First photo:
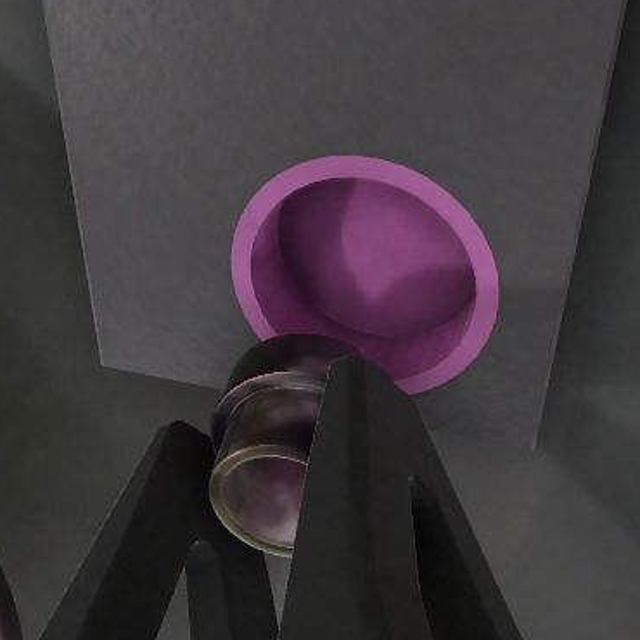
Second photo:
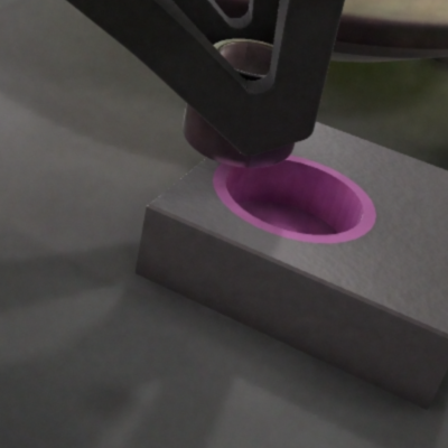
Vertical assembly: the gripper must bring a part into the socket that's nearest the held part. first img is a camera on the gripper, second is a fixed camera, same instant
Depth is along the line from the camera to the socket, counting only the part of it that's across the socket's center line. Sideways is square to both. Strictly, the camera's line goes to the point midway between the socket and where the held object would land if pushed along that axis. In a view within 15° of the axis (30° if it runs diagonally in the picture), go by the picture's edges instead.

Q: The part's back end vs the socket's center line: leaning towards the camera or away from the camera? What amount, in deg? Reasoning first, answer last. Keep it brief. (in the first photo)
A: If it were straight, the part would be seen about 41° from end-on
It's seen about 40° from end-on
Its back end leans 41 - 40 = 1° towards the camera, so its leading end points away from the camera
So: towards, 1°
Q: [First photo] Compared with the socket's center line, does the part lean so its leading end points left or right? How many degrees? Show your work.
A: Leading end at (315, 406)
10 mm back along its center line: (299, 454)
If it were straight, that would be at (292, 453)
The difference has a component of 6.1 px right
At about 7.9 px/mm, that's 6.1 / 7.9 = 0.8 mm
Its back end leans asin(0.8 / 10) = 5° that way, so its leading end points left
So: left, 5°
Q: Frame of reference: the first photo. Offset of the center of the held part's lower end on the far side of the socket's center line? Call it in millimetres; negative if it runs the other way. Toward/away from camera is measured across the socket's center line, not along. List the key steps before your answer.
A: The first photo: leading end at (315, 406), socket at (359, 286)
The second photo: leading end at (237, 137), socket at (294, 193)
Let g be the gap along the axis, d the offset away from the first photo's camera, and s the offset to the right in the first photo
s ≈ 1.7 mm
In the first photo it looks 17.2 mm out along the axis: 0.55 g + 0.84 d - 0.01 s = 17.2
In the second photo it looks 8.4 mm out along the axis: 0.88 g + 0.26 d - 0.41 s = 8.4
Solving: g = 5.3 mm, d = 17.0 mm
So: 17.0
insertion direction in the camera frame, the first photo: [0.29, -0.56, 0.78]
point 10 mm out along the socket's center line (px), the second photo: (306, 152)
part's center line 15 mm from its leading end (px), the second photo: (250, 75)
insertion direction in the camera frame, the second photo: [-0.19, 0.84, 0.51]
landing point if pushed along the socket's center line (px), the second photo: (232, 158)
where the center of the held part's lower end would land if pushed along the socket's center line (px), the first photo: (326, 383)
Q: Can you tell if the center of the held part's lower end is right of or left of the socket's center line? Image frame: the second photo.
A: left
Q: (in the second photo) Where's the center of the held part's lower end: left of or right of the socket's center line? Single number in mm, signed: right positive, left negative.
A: -14.8
